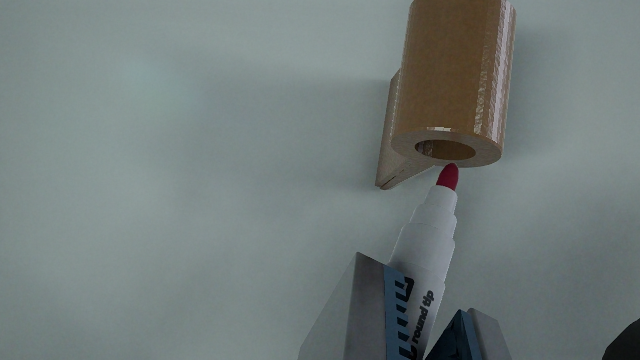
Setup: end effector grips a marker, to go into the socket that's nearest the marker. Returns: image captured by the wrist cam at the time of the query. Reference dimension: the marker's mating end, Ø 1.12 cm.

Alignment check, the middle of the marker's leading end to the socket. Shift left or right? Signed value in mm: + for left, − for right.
2

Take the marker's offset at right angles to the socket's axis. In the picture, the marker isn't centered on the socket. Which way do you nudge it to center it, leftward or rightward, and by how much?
Leftward, 2 mm

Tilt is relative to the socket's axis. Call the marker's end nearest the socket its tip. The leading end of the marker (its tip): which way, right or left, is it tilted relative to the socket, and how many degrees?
Right, 10°

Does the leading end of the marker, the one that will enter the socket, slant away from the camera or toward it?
away

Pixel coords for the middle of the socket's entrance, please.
(444, 150)

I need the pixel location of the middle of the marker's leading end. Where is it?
(453, 164)

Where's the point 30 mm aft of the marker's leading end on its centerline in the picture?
(409, 291)

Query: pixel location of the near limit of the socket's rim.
(445, 140)

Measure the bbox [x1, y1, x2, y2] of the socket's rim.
[414, 139, 475, 160]

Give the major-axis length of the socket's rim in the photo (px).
62 px

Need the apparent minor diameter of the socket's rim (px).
20 px

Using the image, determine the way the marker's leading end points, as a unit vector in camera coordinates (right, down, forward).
[0.37, -0.83, 0.43]

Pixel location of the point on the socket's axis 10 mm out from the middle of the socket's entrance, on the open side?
(439, 195)

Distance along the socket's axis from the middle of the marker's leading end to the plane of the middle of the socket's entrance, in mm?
3 mm

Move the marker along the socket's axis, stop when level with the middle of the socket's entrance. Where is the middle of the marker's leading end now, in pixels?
(454, 151)
